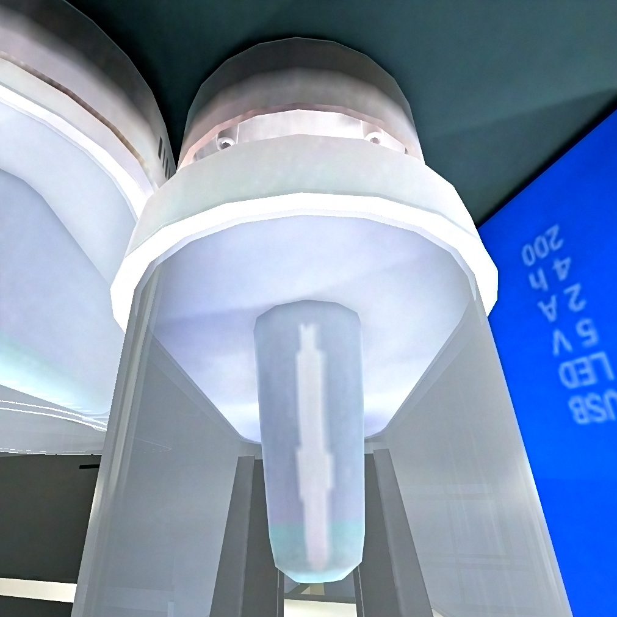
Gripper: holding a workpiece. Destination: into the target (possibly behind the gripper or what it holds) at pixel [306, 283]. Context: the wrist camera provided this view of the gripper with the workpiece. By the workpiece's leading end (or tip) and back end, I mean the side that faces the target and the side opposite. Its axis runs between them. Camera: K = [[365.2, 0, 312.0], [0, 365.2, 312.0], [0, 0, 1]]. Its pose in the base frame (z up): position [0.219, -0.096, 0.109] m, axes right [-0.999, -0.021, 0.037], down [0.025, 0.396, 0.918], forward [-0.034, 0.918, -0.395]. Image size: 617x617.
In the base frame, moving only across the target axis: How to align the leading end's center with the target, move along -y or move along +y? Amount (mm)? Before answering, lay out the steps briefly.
Move right ≈ -0.1 mm, along [-1.00, -0.02, 0.00]
Move farther from the camera ≈ 22.1 mm, along [-0.02, 1.00, 0.00]
y: -0.1 × -0.02 + 22.1 × 1.0 = 22.1 mm
Final answer: +y, 22.1 mm

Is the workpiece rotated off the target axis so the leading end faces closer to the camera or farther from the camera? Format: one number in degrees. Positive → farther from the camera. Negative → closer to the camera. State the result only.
7

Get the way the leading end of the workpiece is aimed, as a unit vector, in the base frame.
[0.01, 0.12, -0.99]

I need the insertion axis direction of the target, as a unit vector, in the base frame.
[0.00, 0.00, -1.00]

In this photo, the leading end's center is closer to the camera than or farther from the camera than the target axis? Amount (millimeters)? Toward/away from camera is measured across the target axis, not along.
closer, 22.1 mm

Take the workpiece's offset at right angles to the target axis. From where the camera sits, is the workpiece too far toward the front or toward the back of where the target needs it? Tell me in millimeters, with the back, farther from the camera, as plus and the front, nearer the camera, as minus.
-22.1 mm
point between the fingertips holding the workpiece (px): (314, 476)
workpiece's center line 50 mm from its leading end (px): (316, 515)
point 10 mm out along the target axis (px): (307, 303)
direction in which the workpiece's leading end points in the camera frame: [-0.05, -0.86, 0.50]
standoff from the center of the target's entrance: 41.9 mm
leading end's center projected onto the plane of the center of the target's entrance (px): (305, 258)
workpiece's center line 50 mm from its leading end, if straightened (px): (314, 514)
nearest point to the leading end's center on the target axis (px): (309, 372)
